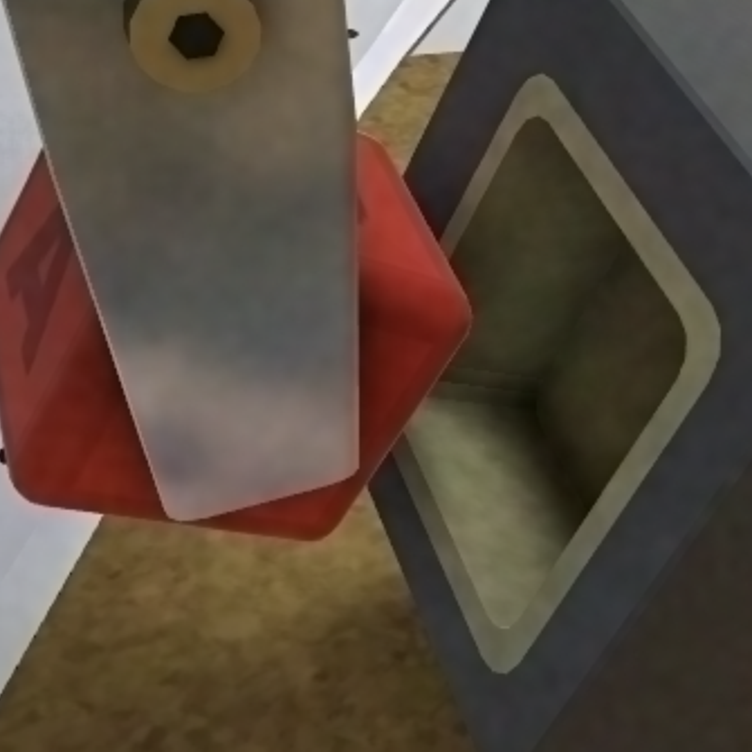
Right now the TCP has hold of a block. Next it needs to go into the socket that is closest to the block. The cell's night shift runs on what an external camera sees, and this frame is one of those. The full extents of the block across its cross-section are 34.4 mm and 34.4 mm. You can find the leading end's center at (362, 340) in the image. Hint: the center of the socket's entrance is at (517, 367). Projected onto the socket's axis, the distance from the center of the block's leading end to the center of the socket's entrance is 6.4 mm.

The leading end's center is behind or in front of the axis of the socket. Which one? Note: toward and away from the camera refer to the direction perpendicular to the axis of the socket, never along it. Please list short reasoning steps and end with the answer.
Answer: Leading end at (362, 340), socket at (517, 367)
Gap along the axis ≈ 6.4 mm
Pushed straight in, it lands at (413, 348)
Its miss has a component of 105.6 px away from the viewer
Scale that way ≈ 4.86 px/mm
Offset = 105.6 / 4.86 = 21.7 mm
Answer: behind
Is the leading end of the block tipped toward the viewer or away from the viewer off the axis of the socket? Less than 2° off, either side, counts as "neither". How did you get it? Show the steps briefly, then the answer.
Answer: Leading end at (362, 340)
30 mm back along its center line: (93, 272)
If it were straight, that would be at (83, 299)
The difference has a component of 5.0 px toward the viewer
At about 3.28 px/mm, that's 5.0 / 3.28 = 1.5 mm
Its rear end leans asin(1.5 / 30) = 3° that way, so its leading end points away from the viewer
Answer: away
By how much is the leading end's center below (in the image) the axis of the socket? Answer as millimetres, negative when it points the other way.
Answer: -0.4
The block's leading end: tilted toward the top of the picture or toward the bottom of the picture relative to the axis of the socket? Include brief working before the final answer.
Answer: Leading end at (362, 340)
30 mm back along its center line: (93, 272)
If it were straight, that would be at (83, 299)
The difference has a component of 28.3 px toward the top of the picture
At about 10.36 px/mm, that's 28.3 / 10.36 = 2.7 mm
Its rear end leans asin(2.7 / 30) = 5° that way, so its leading end points toward the bottom of the picture
Answer: down
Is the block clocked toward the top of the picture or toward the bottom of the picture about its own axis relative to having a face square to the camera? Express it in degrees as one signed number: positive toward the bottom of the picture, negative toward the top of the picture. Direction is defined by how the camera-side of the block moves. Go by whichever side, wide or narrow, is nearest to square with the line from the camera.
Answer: 33
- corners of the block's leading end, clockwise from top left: (390, 141), (489, 320), (333, 550), (260, 357)
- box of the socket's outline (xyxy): [382, 100, 699, 646]
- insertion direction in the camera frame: [0.76, 0.10, 0.65]
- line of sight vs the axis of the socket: 57°
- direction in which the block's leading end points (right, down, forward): [0.71, 0.19, 0.68]
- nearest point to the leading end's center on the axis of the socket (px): (463, 359)
